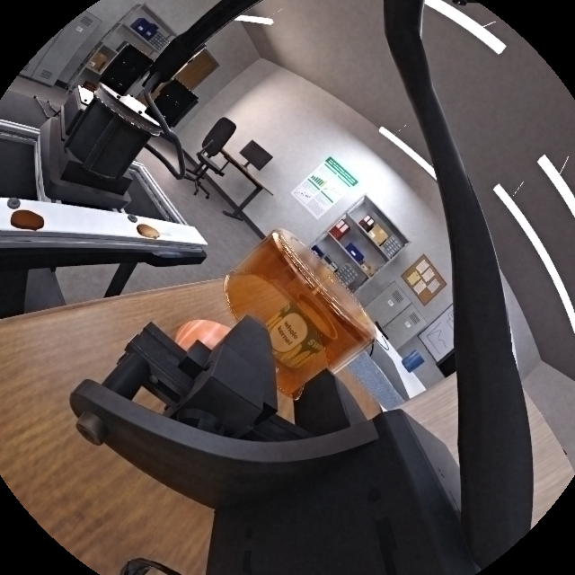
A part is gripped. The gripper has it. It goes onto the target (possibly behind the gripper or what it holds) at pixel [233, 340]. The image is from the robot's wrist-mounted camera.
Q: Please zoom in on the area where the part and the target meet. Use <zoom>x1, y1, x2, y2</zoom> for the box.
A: <zoom>170, 220, 360, 410</zoom>
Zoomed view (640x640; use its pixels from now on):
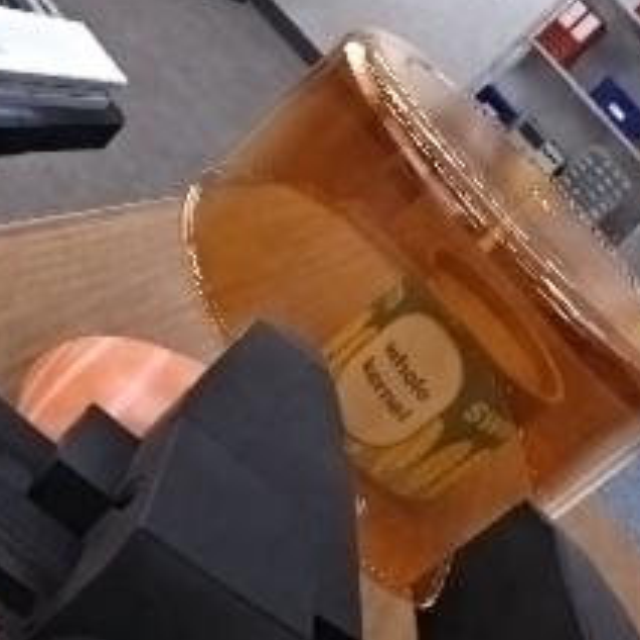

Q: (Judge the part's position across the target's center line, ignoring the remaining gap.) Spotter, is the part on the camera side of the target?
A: Yes

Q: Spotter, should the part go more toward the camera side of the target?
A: No

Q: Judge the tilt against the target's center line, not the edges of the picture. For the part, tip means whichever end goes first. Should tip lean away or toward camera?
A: toward

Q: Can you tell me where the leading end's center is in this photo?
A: [377, 348]

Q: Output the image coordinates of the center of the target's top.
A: [214, 406]

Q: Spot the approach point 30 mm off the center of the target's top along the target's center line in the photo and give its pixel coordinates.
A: [318, 310]

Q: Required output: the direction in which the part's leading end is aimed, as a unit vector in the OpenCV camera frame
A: [-0.70, 0.66, 0.28]

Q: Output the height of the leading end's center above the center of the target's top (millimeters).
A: 35 mm

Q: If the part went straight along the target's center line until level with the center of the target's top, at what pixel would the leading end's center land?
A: [249, 458]

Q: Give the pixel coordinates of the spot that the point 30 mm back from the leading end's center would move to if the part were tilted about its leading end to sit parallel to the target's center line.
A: [506, 234]
